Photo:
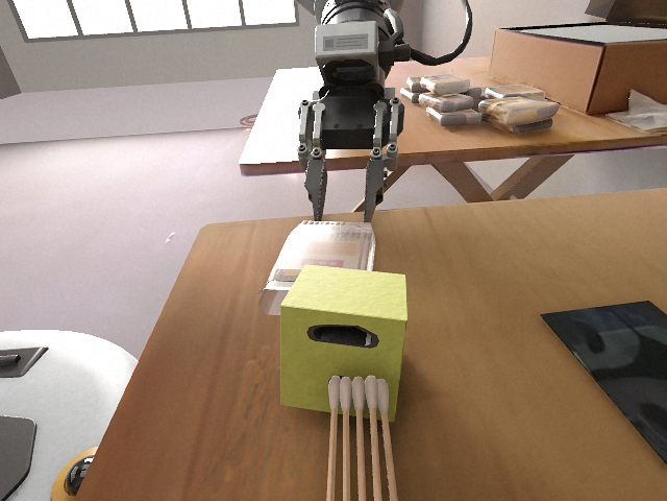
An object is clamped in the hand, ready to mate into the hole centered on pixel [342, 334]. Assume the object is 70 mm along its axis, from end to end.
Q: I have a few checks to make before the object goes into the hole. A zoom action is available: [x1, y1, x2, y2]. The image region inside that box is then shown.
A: [230, 261, 470, 501]
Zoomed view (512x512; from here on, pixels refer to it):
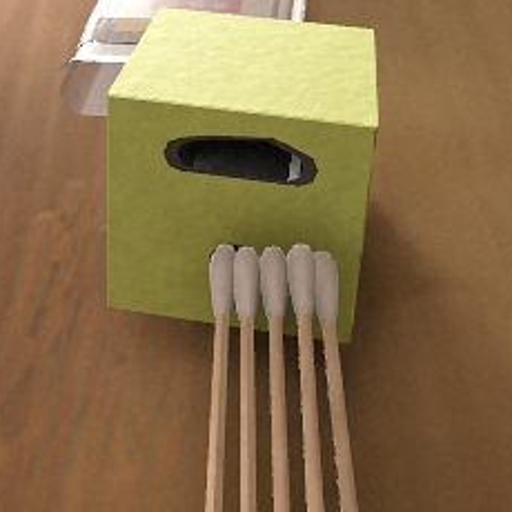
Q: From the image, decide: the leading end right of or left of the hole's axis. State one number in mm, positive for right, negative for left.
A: +8.1
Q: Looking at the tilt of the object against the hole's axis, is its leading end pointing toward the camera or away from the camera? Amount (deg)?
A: 10 deg toward
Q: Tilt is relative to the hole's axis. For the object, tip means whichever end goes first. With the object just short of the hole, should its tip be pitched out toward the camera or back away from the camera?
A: Back away from the camera
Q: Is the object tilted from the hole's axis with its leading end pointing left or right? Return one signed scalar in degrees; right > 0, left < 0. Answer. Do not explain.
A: -9
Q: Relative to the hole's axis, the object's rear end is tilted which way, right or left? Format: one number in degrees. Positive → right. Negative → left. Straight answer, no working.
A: +9
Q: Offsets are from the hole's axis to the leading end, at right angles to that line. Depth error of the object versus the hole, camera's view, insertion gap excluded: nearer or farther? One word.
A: farther
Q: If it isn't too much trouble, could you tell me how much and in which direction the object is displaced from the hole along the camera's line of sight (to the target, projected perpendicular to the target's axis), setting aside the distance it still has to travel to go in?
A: 12.1 mm away from the camera
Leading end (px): (272, 247)
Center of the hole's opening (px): (240, 156)
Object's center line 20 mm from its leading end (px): (275, 356)
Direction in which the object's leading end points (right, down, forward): [0.03, -0.50, 0.86]
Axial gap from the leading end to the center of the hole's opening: 5.4 mm
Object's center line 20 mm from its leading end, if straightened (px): (258, 336)
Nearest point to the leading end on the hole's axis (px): (235, 174)
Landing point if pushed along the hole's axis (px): (275, 227)
